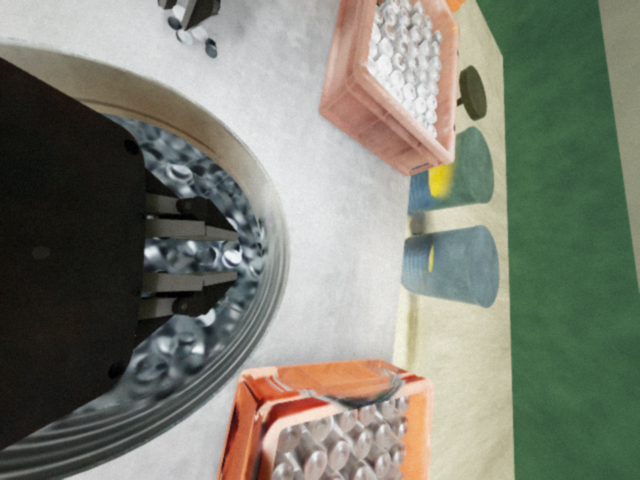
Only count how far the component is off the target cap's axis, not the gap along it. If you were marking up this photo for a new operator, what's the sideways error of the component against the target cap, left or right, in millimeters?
Left, 4.2 mm
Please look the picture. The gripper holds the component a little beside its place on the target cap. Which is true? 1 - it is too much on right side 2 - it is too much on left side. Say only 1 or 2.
2
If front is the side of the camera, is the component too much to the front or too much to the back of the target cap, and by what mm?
Too much to the back, 5.9 mm.
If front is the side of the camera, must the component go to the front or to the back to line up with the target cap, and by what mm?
To the front, 5.9 mm.
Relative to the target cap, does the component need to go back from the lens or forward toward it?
Forward toward the lens, 5.9 mm.
